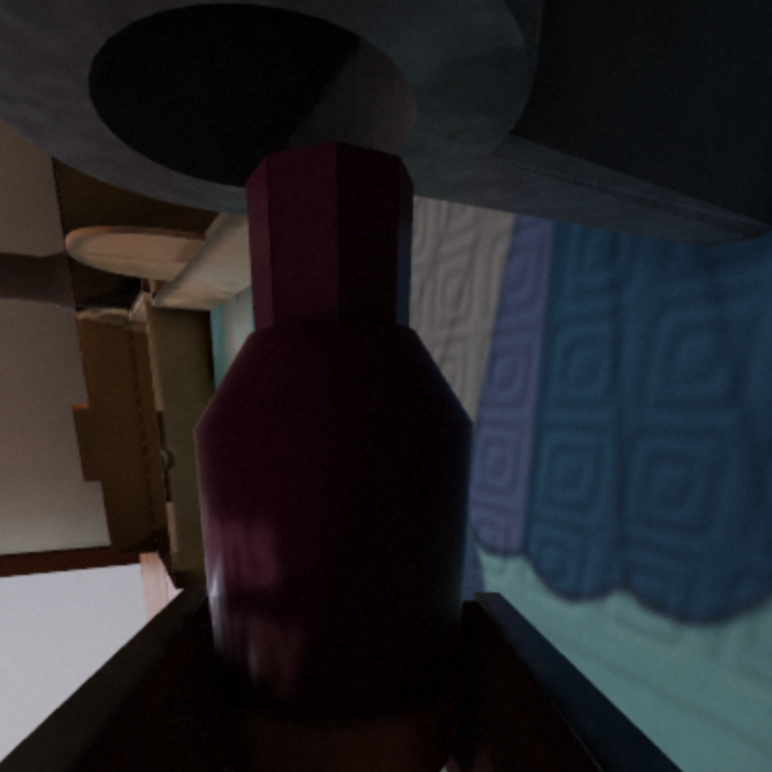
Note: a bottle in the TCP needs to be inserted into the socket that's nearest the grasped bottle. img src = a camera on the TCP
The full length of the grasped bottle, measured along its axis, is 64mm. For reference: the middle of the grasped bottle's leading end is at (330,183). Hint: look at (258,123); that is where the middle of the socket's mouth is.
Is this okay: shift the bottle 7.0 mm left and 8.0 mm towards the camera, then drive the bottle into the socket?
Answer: No. That move goes the wrong way. Shift the bottle 7.0 mm left and 8.0 mm away from the camera. Then guide it straight in.
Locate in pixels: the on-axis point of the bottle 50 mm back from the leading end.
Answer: (338,659)
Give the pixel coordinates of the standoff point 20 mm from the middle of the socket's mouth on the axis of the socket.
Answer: (267,340)
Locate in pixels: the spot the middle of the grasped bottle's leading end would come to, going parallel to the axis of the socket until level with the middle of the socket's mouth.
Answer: (330,79)
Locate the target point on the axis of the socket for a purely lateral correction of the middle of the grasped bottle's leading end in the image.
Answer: (262,212)
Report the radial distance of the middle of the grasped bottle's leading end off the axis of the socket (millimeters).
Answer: 10.6 mm
